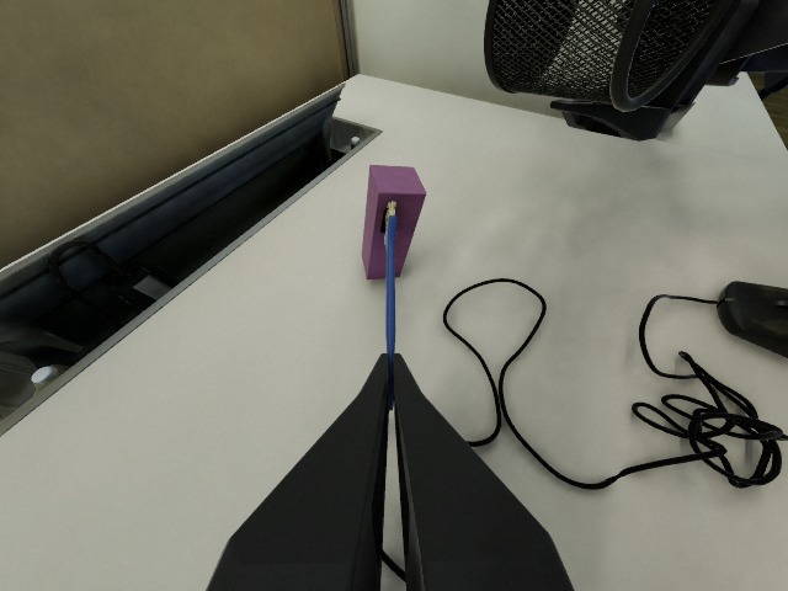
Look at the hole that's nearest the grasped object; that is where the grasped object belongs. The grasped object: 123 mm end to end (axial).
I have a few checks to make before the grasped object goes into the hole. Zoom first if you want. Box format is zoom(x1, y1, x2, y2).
zoom(320, 160, 470, 310)
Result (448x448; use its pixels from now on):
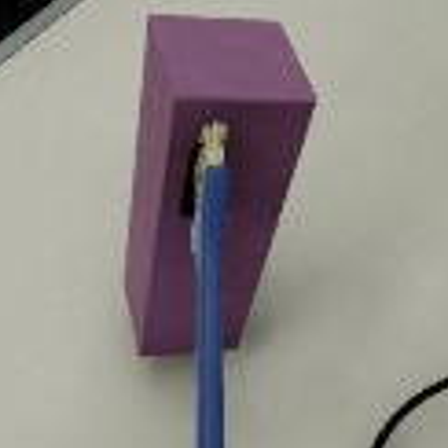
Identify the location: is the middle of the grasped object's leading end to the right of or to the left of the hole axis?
Right
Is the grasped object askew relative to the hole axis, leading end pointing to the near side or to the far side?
Far side
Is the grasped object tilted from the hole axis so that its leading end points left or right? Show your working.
Leading end at (209, 152)
50 mm back along its center line: (209, 325)
If it were straight, that would be at (265, 322)
The difference has a component of 54.6 px left
At about 5.24 px/mm, that's 54.6 / 5.24 = 10.4 mm
Its rear end leans asin(10.4 / 50) = 12° that way, so its leading end points right
Answer: Right
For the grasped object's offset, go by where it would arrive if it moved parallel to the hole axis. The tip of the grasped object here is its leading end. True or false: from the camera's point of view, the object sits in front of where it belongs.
True
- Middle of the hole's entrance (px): (200, 180)
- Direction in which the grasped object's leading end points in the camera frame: [-0.01, -0.85, 0.53]
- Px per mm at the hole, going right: 4.2
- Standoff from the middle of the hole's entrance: 1.3 mm
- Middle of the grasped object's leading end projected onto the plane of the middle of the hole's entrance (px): (207, 149)
